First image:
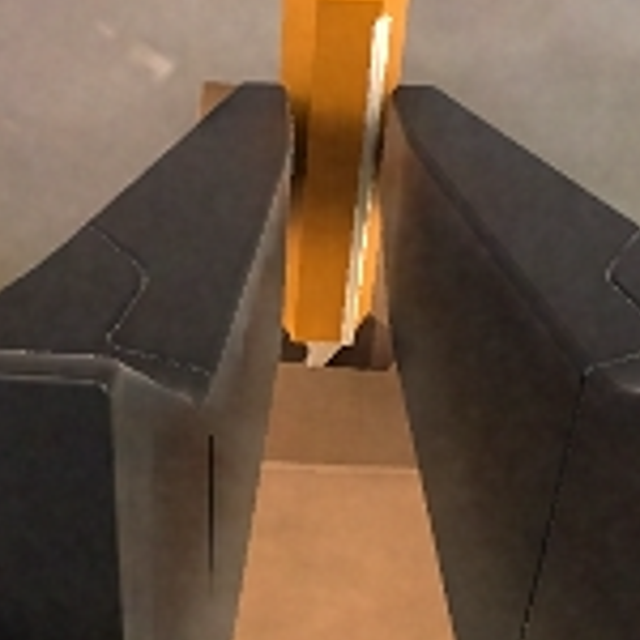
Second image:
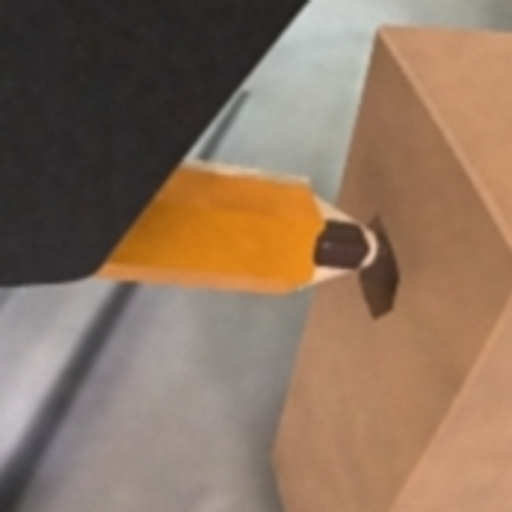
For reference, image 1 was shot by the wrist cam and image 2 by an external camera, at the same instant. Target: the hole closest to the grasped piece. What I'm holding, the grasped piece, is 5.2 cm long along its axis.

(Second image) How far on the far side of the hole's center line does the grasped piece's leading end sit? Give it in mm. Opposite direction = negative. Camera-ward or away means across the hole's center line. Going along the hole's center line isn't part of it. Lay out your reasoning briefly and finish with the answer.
The second image: leading end at [389, 251], hole at [376, 268]
The first image: leading end at [313, 368], hole at [353, 343]
Let g be the gap along the axis, d the offset away from the second image's camera, and s the offset downward in the second image
s ≈ -1.7 mm
In the second image it looks -1.3 mm out along the axis: 0.93 g + 0.37 d = -1.3
In the first image it looks -3.8 mm across the axis (right is positive): 0.57 d - 0.82 s = -3.8
Solving: g = 2.2 mm, d = -9.1 mm
Answer: -9.1

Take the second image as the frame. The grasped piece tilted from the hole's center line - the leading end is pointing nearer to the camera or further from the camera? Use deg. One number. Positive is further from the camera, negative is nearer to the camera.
+13

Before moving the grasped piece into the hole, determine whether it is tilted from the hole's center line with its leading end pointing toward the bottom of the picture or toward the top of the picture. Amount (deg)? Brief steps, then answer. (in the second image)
Leading end at [389, 251]
20 mm back along its center line: [188, 227]
If it were straight, that would be at [175, 264]
The difference has a component of 34.9 px toward the top of the picture
At about 11.82 px/mm, that's 34.9 / 11.82 = 3.0 mm
Its back end leans asin(3.0 / 20) = 9° that way, so its leading end points toward the bottom of the picture
Answer: 9° down
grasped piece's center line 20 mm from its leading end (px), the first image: [325, 241]
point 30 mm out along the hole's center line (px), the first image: [385, 103]
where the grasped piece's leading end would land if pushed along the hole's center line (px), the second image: [410, 249]
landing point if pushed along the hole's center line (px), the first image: [311, 383]

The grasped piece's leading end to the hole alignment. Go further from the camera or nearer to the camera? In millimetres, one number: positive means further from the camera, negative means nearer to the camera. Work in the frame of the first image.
+8.2

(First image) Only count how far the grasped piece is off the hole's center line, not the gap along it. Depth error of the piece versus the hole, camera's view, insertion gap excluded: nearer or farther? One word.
nearer
